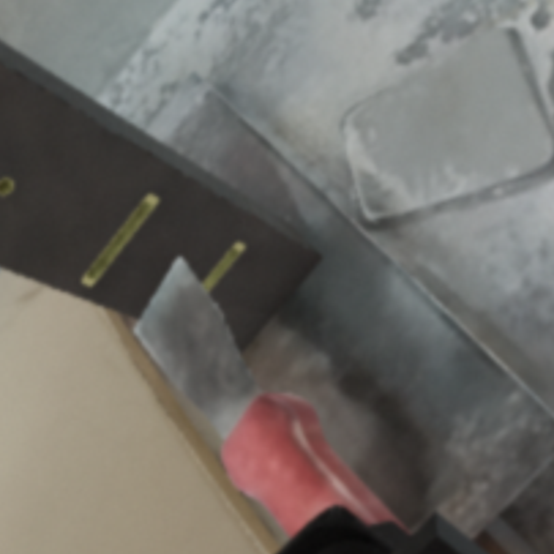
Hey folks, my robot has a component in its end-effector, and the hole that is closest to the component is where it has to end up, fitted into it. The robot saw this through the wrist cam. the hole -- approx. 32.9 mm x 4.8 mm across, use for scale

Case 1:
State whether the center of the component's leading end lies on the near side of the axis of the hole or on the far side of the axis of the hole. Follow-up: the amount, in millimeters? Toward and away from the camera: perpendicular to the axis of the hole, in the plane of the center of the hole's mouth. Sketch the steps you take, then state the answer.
Leading end at [156, 293], hole at [119, 241]
Gap along the axis ≈ 30.2 mm
Pushed straight in, it lands at [114, 236]
Its miss has a component of 6.4 px to the near side
Scale that way ≈ 2.14 px/mm
Offset = 6.4 / 2.14 = 3.0 mm
So: 3.0 mm to the near side

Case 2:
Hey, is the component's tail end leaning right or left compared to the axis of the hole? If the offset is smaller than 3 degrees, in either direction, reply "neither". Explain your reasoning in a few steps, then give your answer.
Leading end at [156, 293]
50 mm back along its center line: [240, 406]
If it were straight, that would be at [243, 407]
The difference has a component of 1.7 px left
At about 3.75 px/mm, that's 1.7 / 3.75 = 0.5 mm
Its tail end leans asin(0.5 / 50) = 1° that way, so its leading end points right
So: neither

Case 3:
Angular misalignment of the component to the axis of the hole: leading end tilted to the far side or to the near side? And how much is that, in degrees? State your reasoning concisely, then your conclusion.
Leading end at [156, 293]
50 mm back along its center line: [240, 406]
If it were straight, that would be at [243, 407]
The difference has a component of 3.3 px to the near side
At about 1.88 px/mm, that's 3.3 / 1.88 = 1.8 mm
Its tail end leans asin(1.8 / 50) = 2° that way, so its leading end points to the far side
So: 2 degrees to the far side

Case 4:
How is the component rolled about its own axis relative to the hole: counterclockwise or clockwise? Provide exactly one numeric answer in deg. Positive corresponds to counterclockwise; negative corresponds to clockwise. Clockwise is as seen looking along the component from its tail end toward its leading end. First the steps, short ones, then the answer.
Across its leading end, its midline runs from [134, 329] to [178, 255]
Matched to the hole, that would run from [128, 328] to [185, 257]
So it's rolled about 11° counterclockwise
So: 11
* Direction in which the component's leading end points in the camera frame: [-0.56, -0.52, 0.65]
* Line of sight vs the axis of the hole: 45 degrees
